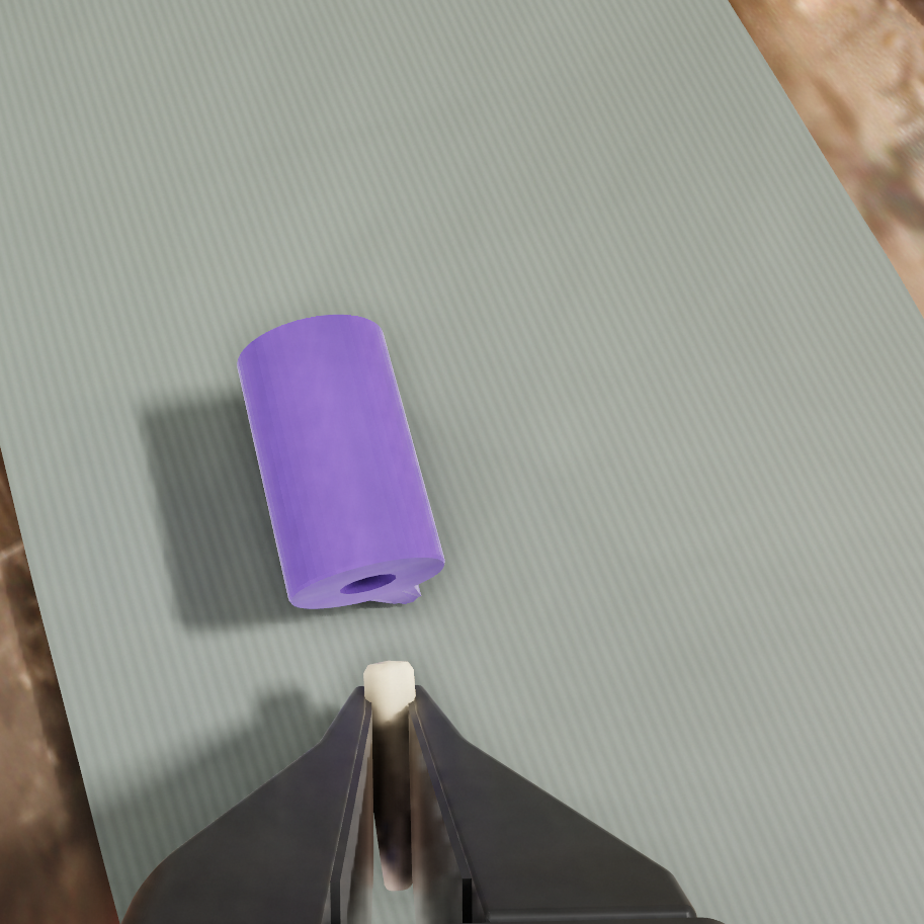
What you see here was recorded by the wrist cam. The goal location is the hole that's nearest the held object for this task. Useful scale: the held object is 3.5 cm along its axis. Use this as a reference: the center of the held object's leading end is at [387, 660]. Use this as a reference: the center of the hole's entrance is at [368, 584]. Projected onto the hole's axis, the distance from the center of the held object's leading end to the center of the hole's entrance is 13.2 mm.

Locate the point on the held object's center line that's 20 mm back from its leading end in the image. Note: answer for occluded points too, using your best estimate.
[396, 787]
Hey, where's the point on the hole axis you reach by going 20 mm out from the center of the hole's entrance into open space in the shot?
[397, 702]
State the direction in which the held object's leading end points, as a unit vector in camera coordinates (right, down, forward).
[-0.07, -0.97, 0.22]
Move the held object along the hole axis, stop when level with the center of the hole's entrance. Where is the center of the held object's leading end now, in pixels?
[368, 583]
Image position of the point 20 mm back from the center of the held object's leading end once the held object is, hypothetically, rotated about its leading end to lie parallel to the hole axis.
[418, 784]
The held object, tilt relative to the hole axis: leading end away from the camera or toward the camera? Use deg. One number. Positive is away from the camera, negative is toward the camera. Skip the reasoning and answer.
-6
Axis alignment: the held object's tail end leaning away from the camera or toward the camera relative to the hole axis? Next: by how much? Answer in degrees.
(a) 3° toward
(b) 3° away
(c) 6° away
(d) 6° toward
c
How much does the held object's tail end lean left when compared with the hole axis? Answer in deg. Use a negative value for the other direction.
+10
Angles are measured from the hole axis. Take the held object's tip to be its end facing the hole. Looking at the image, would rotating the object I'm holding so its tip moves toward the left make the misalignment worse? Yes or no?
No
